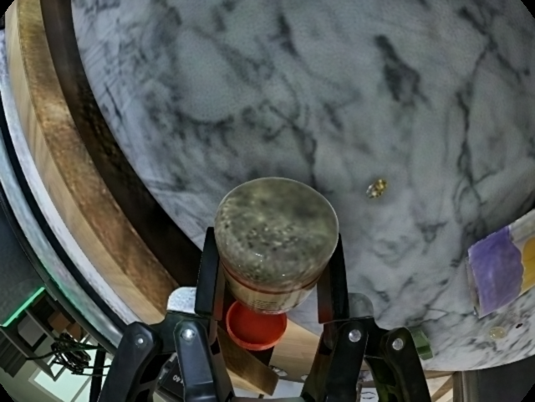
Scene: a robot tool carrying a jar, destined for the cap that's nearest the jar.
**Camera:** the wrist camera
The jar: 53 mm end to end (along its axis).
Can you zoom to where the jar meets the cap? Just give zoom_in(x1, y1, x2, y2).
zoom_in(130, 100, 400, 370)
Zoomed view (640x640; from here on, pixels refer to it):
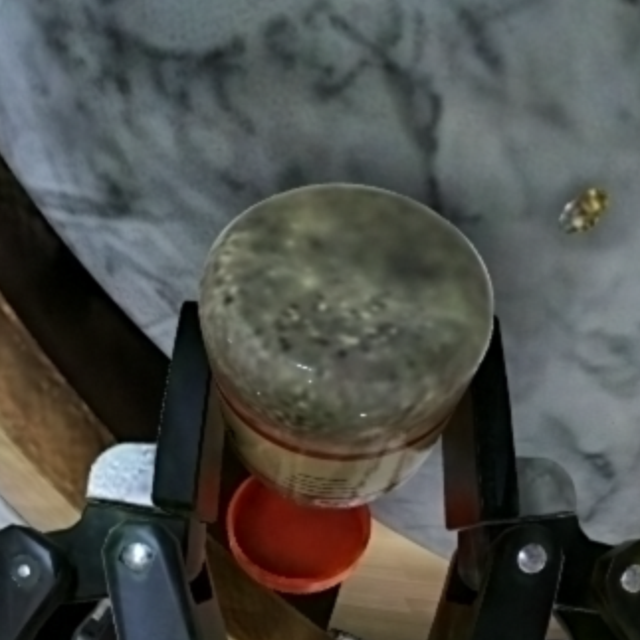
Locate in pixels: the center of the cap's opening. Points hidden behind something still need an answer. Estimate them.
(299, 518)
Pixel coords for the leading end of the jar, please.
(328, 426)
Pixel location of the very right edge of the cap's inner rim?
(367, 523)
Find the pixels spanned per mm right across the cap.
3.4
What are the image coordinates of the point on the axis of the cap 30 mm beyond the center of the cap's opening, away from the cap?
(302, 466)
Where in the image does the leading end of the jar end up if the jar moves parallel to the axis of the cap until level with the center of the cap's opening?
(316, 526)
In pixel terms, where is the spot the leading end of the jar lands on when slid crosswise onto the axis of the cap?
(305, 417)
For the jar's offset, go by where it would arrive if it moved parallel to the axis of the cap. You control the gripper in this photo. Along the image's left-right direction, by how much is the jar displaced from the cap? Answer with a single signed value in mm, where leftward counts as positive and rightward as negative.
-5.3 mm
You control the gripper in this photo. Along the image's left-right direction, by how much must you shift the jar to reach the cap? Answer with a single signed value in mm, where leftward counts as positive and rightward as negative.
+5.3 mm
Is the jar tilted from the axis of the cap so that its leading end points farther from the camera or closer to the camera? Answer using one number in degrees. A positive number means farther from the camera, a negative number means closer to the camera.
12
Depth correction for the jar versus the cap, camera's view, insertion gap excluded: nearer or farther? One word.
farther
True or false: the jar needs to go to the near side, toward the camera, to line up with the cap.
False
